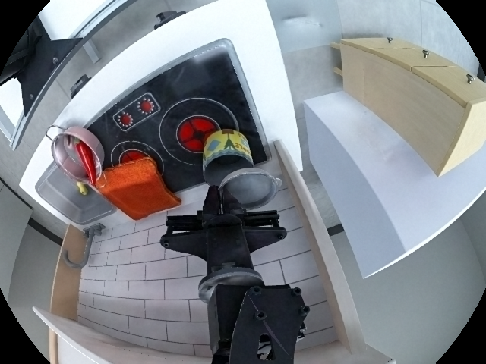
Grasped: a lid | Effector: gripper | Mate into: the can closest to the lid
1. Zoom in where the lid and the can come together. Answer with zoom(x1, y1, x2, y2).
zoom(180, 90, 310, 220)
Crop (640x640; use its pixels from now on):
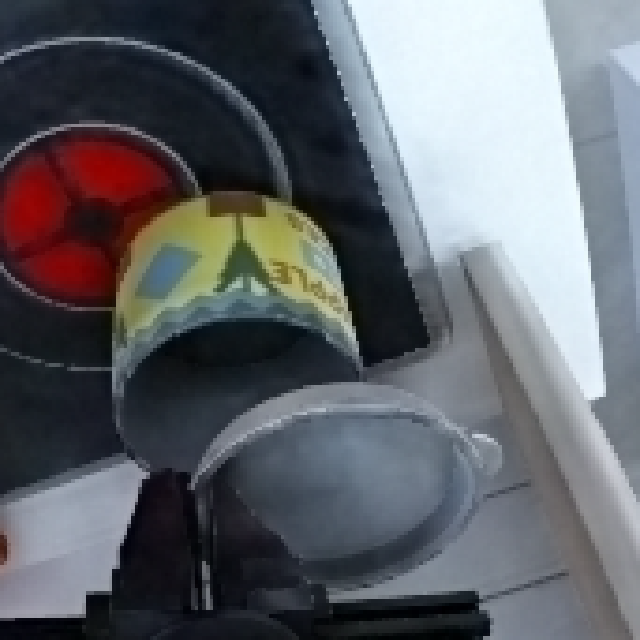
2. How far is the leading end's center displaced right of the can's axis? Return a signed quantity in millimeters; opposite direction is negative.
+17.9
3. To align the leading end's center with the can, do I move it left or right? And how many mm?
17.9 mm left
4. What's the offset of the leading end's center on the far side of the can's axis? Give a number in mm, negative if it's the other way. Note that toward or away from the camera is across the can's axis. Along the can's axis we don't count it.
-5.3
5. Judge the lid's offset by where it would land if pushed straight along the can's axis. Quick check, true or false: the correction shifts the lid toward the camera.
False
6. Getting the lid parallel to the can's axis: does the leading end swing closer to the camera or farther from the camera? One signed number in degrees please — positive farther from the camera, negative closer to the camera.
+1
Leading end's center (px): (329, 477)
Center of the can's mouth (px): (241, 412)
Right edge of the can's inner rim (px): (361, 394)
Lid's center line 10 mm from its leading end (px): (336, 513)
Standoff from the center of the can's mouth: 28.8 mm
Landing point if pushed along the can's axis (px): (312, 386)
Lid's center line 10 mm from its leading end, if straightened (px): (336, 513)
